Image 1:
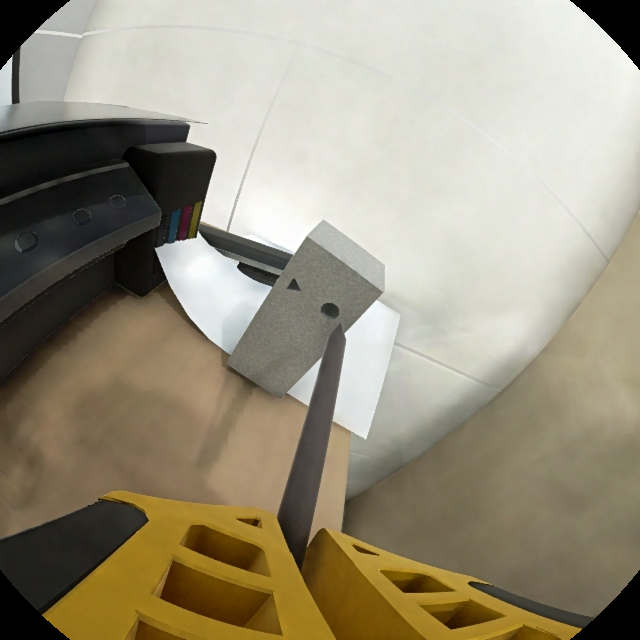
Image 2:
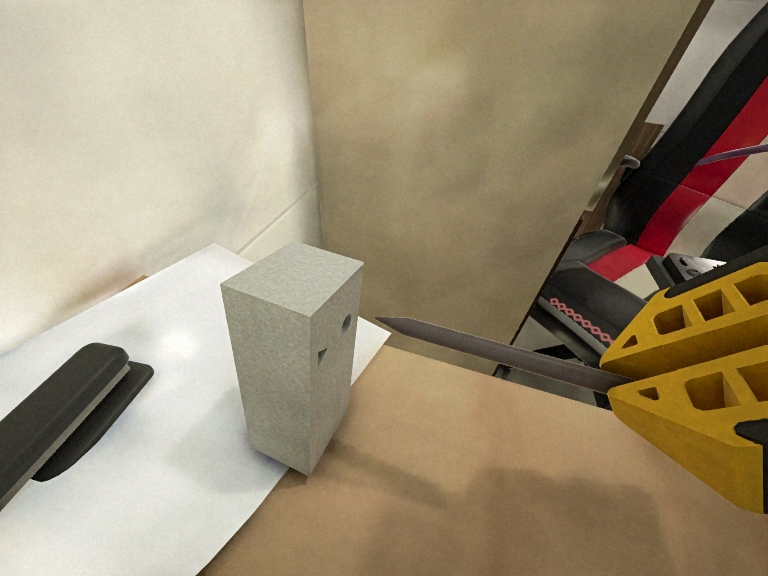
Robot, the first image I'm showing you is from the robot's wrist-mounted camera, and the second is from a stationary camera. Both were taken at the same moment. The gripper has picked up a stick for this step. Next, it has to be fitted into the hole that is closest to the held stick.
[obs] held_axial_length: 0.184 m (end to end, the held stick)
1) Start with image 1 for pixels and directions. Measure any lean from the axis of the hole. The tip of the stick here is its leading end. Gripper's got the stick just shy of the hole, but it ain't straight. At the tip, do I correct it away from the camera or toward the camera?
Toward
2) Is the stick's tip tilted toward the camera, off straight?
No.
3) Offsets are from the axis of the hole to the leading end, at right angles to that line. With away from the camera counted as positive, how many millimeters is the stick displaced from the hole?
-2.4 mm
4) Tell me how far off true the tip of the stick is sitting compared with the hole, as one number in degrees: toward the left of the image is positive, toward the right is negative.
2°
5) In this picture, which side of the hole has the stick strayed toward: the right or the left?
It has strayed toward the right.
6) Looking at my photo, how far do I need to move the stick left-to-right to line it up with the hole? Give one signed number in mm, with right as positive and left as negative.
-6.8 mm
